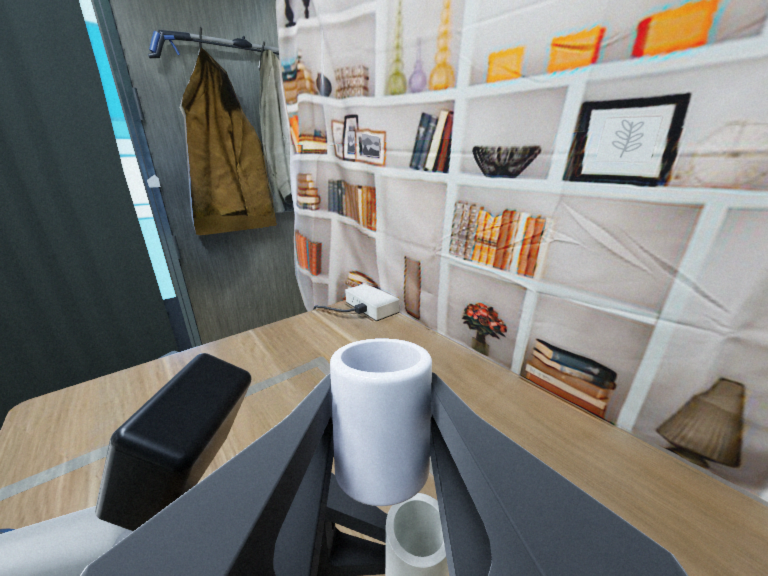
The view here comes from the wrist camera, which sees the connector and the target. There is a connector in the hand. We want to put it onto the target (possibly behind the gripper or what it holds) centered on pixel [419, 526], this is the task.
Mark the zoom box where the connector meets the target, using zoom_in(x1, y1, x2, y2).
zoom_in(250, 276, 550, 576)
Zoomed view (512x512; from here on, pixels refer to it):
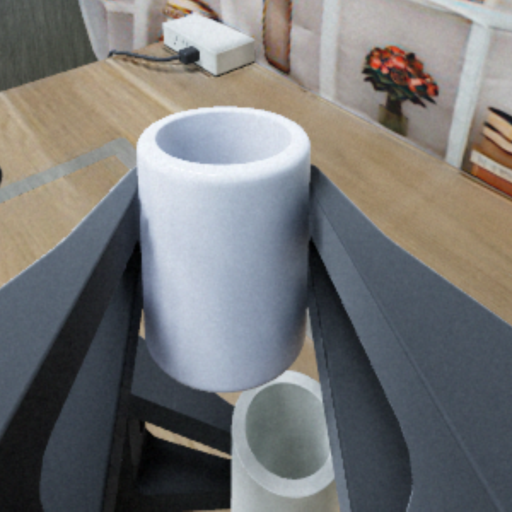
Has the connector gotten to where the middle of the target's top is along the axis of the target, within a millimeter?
no
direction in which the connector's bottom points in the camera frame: [0.01, 0.98, 0.18]
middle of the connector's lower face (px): (225, 325)
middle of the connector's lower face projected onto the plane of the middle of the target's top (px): (226, 416)
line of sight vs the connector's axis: 49 degrees
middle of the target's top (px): (288, 426)
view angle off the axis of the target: 30 degrees
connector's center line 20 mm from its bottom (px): (224, 238)
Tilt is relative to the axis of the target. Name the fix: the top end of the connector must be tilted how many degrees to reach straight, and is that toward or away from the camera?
12 degrees toward the camera
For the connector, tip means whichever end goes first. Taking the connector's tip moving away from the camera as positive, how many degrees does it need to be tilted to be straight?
12°
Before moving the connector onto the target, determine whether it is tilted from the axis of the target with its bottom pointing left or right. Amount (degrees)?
right, 1 degree
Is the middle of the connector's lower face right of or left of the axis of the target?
left
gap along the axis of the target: 30 mm
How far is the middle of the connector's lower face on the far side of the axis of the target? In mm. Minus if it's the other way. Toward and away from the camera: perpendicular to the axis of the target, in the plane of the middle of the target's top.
1
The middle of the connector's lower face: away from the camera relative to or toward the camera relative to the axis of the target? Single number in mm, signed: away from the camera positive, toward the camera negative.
1
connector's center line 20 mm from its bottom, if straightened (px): (224, 253)
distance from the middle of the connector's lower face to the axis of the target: 14 mm
